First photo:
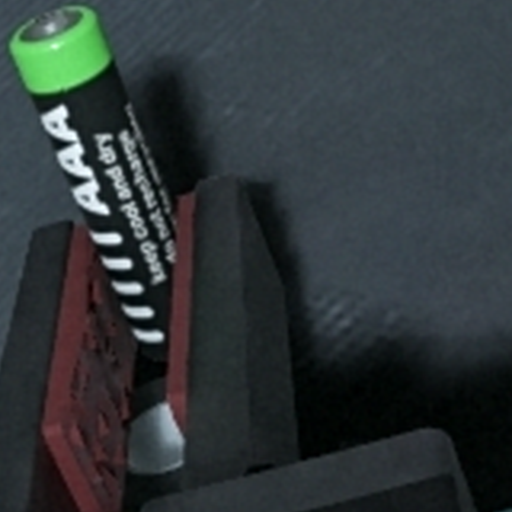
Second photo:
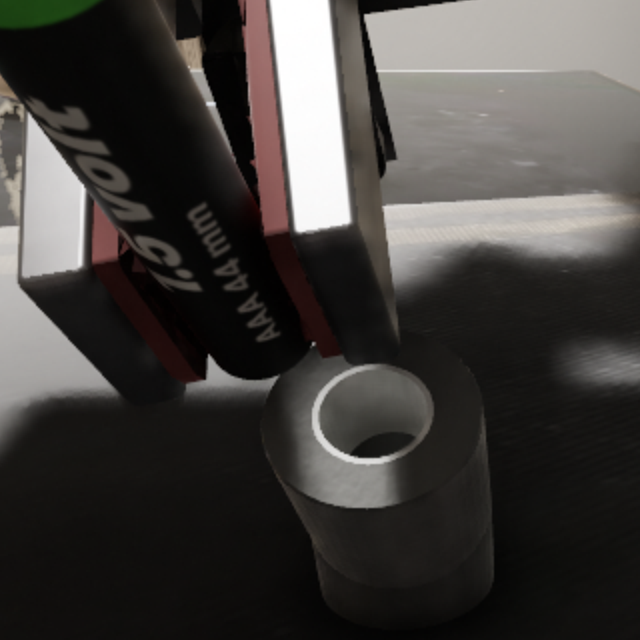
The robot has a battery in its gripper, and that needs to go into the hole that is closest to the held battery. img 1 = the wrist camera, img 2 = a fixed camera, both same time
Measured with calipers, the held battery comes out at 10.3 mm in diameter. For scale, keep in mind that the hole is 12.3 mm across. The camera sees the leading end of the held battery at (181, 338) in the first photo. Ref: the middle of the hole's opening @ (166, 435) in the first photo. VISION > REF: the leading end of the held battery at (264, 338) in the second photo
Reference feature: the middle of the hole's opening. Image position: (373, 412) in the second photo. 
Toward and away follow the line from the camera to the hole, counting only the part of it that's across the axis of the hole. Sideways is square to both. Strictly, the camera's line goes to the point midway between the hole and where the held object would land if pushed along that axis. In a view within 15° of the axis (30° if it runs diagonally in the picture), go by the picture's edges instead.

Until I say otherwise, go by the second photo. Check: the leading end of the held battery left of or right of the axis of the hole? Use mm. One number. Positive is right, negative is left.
-7.9
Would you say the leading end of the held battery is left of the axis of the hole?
yes
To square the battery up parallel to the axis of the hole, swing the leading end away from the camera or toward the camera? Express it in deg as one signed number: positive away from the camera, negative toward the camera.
-4
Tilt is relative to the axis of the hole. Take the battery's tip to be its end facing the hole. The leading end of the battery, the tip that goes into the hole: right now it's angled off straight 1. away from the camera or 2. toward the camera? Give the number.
1
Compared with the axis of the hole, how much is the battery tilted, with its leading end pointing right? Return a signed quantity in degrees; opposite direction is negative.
4
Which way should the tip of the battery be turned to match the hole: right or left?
Left
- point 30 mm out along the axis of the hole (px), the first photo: (64, 257)
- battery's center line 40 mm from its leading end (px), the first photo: (61, 51)
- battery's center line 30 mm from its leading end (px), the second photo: (105, 79)
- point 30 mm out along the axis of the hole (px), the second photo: (312, 212)
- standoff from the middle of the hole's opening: 14.3 mm
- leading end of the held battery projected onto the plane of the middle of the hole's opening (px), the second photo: (299, 418)
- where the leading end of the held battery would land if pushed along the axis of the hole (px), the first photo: (227, 420)
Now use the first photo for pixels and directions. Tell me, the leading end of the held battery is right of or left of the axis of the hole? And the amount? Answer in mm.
right, 7.5 mm
